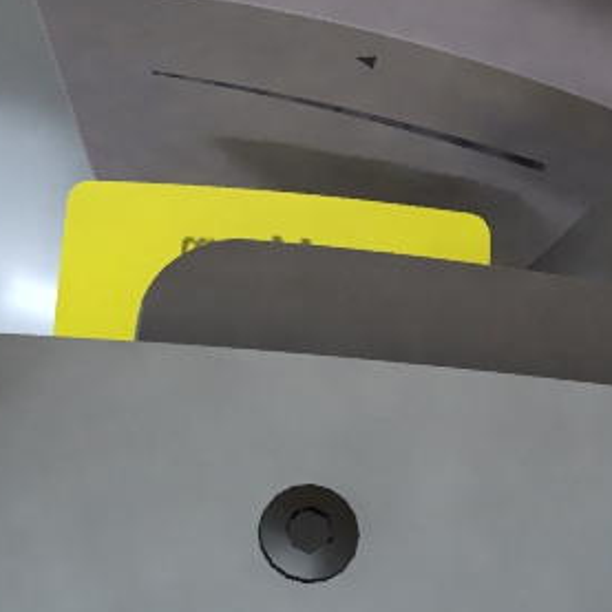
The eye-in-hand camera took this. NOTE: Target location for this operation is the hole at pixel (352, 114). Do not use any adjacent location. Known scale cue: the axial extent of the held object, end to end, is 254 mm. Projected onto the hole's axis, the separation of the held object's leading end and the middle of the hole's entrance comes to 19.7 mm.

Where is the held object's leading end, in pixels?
x=282, y=192

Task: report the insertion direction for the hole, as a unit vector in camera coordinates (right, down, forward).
[0.24, -0.96, 0.14]

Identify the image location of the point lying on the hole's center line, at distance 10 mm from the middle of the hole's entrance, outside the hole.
x=343, y=158

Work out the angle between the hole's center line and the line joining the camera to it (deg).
55°

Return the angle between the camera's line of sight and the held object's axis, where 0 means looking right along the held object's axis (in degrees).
72°

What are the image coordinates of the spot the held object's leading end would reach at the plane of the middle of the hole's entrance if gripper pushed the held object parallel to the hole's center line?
x=304, y=102

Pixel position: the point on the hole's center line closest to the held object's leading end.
x=333, y=204

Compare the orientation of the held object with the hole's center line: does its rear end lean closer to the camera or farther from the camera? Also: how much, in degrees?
Farther, 9°

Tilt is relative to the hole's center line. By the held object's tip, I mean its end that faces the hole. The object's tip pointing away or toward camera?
toward
